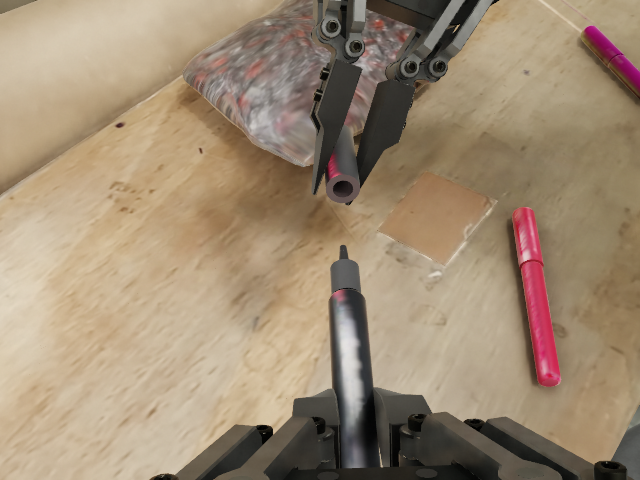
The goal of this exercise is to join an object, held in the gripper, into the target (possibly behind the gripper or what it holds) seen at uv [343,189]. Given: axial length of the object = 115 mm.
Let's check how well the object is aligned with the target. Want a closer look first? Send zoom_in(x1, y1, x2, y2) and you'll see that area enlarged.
zoom_in(260, 160, 420, 320)
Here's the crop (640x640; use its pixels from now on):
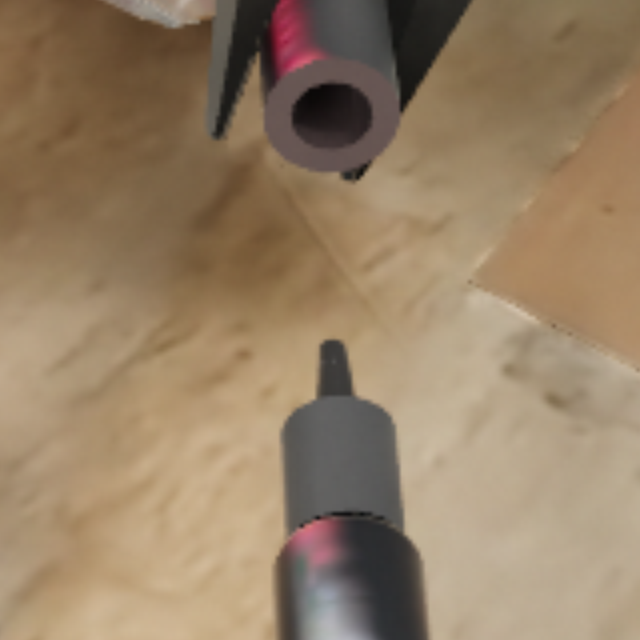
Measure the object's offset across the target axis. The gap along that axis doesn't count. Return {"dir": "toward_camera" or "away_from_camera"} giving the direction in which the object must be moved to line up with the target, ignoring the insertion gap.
{"dir": "toward_camera"}
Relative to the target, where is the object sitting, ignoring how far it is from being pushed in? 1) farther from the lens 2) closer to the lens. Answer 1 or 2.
1
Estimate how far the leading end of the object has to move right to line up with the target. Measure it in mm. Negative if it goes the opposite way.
+2.4
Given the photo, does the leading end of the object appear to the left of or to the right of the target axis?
Left
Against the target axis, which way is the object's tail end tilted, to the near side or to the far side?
Far side
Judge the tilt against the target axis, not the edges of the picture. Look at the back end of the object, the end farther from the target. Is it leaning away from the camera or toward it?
Away
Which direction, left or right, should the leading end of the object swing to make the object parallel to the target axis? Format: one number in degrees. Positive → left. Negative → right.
+1
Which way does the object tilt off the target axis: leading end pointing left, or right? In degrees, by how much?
Right, 1 degree
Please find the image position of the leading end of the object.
(332, 347)
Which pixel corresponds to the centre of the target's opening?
(332, 116)
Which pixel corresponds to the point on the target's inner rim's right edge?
(373, 112)
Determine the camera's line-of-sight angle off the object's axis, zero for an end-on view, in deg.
46 degrees
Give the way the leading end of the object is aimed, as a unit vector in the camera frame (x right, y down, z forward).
[-0.02, -0.71, 0.71]
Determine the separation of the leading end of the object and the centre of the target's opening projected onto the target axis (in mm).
31.8 mm
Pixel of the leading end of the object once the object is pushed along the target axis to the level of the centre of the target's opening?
(315, 169)
